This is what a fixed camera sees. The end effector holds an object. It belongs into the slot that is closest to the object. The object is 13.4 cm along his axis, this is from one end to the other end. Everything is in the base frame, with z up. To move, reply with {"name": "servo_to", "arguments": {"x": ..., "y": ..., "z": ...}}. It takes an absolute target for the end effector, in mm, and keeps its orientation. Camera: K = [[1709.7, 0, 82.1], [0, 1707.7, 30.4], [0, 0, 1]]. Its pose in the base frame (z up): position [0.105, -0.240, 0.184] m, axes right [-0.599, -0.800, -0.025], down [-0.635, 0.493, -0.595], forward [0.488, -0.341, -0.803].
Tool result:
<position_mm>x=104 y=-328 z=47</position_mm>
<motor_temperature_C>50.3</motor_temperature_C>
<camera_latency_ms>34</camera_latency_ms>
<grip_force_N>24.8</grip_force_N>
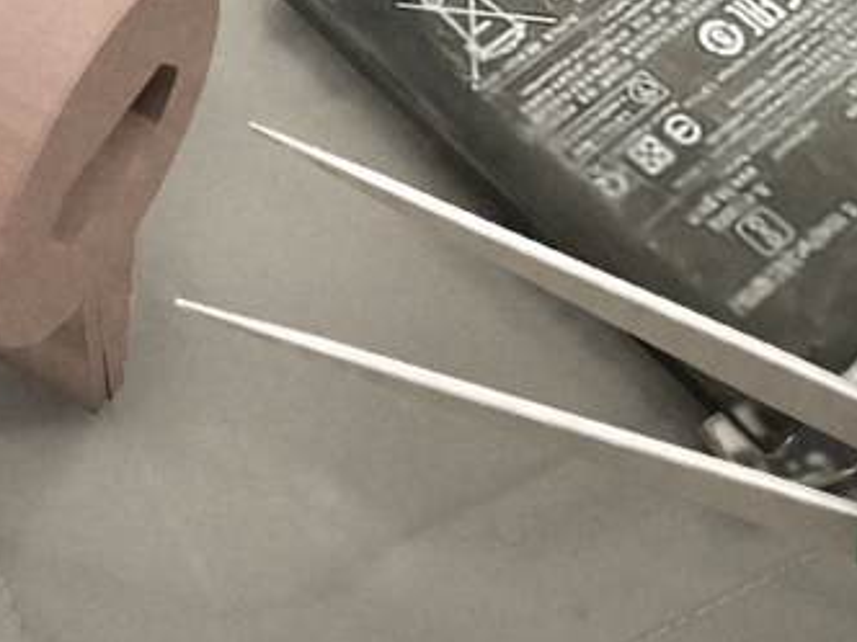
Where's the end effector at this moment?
x=104 y=-328 z=47
